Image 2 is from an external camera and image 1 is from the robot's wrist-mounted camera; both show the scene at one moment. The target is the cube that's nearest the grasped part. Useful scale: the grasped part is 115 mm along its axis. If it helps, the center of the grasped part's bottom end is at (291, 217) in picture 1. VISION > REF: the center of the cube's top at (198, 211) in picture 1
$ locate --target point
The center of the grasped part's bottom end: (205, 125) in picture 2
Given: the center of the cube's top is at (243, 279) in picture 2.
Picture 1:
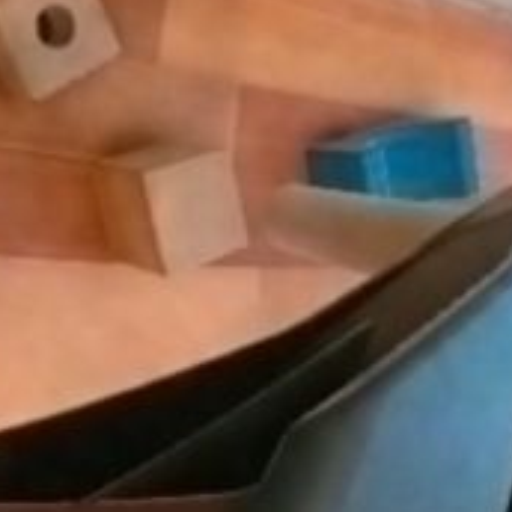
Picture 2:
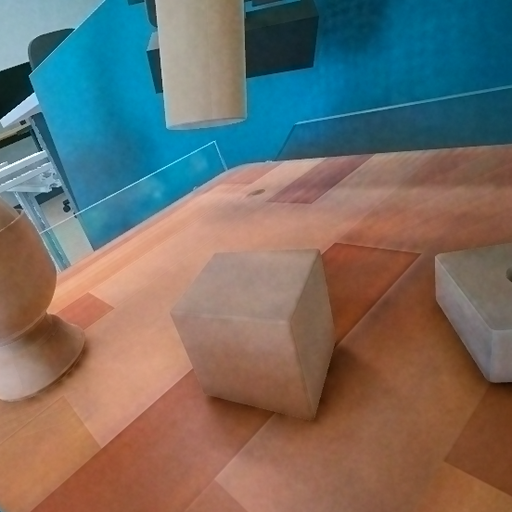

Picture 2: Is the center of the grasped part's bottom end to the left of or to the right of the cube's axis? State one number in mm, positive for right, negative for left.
+1.6
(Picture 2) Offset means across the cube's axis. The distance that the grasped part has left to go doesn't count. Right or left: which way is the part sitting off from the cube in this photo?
right
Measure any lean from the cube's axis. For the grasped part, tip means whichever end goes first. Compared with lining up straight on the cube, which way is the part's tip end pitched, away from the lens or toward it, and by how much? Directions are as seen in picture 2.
Toward the lens, 11.8°
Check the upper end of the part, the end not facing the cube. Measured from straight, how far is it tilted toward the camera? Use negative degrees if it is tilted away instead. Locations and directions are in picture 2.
-11.8°
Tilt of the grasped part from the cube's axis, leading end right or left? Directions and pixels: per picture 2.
left
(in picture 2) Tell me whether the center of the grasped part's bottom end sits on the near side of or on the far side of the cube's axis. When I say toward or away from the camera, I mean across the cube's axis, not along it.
near side
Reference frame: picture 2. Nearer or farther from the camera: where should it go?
farther
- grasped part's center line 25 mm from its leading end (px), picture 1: (339, 226)
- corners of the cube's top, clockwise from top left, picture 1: (142, 171), (229, 145), (249, 245), (166, 279)
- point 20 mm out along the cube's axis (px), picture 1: (244, 219)
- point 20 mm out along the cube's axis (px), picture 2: (221, 205)
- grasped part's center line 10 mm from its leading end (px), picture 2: (203, 67)
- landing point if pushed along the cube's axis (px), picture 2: (251, 282)
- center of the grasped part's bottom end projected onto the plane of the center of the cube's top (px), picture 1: (199, 201)
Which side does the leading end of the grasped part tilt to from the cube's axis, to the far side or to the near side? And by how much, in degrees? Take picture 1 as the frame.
18.1° to the far side
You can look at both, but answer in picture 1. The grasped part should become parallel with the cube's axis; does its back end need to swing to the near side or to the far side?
far side
